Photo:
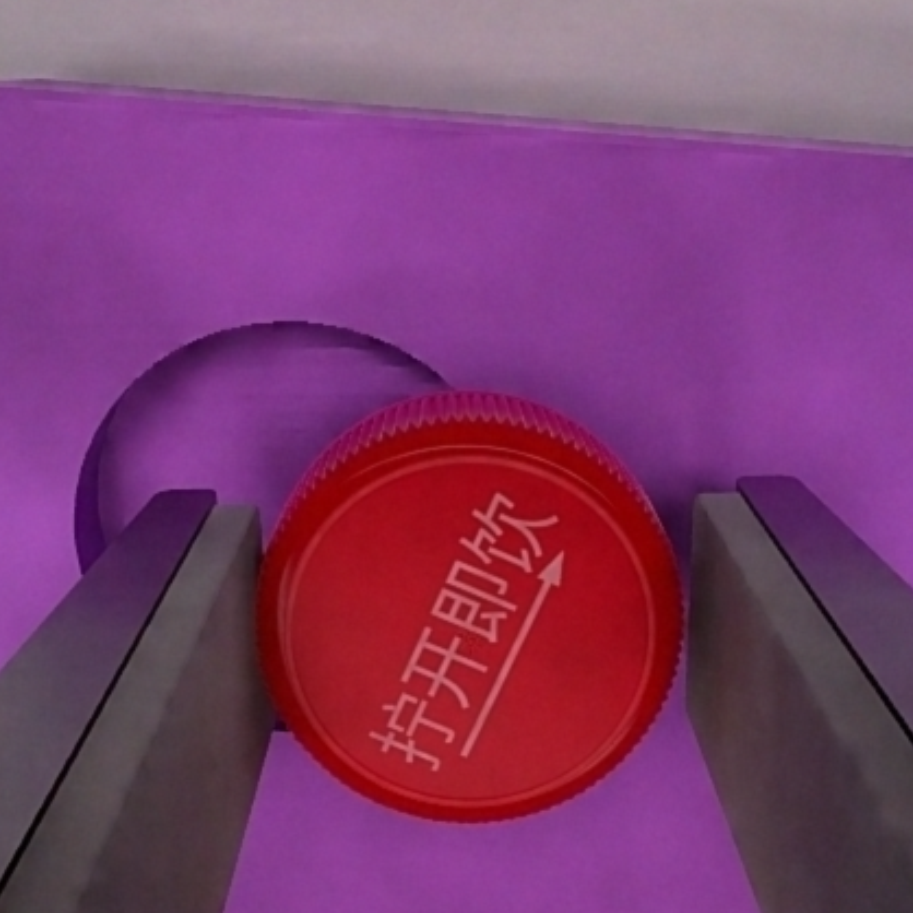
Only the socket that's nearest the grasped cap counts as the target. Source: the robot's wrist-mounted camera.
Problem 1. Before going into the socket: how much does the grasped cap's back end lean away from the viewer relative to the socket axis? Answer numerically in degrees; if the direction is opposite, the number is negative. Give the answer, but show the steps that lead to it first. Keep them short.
If it were straight, the grasped cap would be seen about 24° from end-on
It's seen about 17° from end-on
Its back end leans 24 - 17 = 7° toward the viewer, so its leading end points away from the viewer
Final answer: -7
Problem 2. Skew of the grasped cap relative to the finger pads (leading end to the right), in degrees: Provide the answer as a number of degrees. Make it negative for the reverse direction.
0
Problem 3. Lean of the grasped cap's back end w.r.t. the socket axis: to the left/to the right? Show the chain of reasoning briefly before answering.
Leading end at (467, 581)
10 mm back along its center line: (469, 624)
If it were straight, that would be at (472, 639)
The difference has a component of 4.7 px to the left
At about 14.43 px/mm, that's 4.7 / 14.43 = 0.3 mm
Its back end leans asin(0.3 / 10) = 2° that way, so its leading end points to the right
Final answer: Left
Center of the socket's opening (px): (297, 539)
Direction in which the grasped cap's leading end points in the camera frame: [-0.01, -0.24, 0.97]
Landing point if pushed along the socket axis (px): (464, 555)
